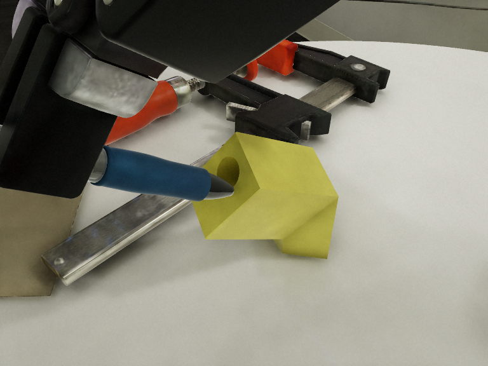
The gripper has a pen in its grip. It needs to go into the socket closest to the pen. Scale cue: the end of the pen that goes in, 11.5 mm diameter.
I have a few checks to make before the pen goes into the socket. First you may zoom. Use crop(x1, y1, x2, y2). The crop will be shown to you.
crop(140, 120, 270, 250)
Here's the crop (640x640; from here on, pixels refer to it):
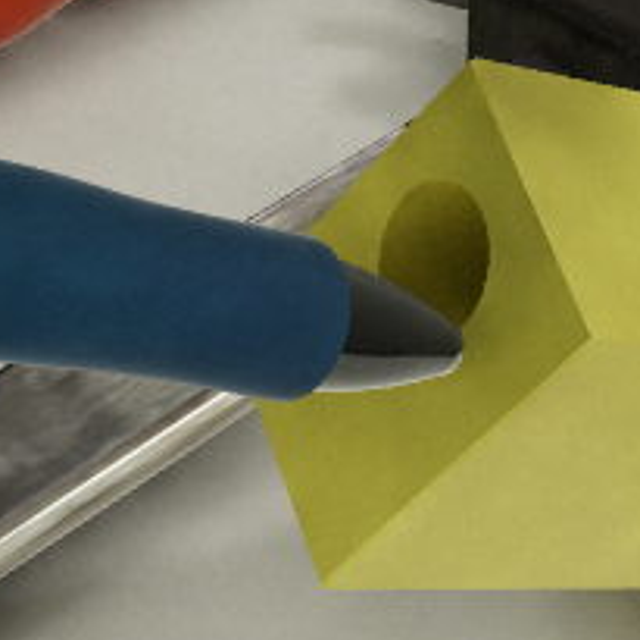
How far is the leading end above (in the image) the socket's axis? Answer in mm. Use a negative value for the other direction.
-6.3
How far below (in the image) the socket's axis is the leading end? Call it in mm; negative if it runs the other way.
6.3
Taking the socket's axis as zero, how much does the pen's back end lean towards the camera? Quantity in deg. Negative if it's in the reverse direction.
4
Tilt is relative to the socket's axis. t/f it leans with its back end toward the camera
true
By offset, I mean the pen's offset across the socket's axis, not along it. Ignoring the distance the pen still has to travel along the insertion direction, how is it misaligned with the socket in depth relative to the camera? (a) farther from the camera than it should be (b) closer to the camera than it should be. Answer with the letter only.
b
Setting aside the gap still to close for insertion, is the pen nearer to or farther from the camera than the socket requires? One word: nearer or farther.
nearer
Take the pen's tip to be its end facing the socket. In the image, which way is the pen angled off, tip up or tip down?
Tip down
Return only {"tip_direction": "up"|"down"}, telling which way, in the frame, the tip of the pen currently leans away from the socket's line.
{"tip_direction": "down"}
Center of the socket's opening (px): (432, 260)
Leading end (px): (445, 348)
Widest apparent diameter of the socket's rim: 165 px
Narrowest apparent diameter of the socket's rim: 109 px
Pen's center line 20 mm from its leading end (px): (243, 308)
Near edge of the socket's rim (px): (488, 265)
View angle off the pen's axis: 43°
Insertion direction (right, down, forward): [0.72, 0.08, 0.69]
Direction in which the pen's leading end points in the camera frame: [0.65, 0.15, 0.74]
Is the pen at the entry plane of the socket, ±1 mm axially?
Yes
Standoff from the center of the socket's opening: 0.9 mm
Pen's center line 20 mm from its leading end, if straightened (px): (226, 328)
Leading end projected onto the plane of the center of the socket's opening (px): (454, 349)
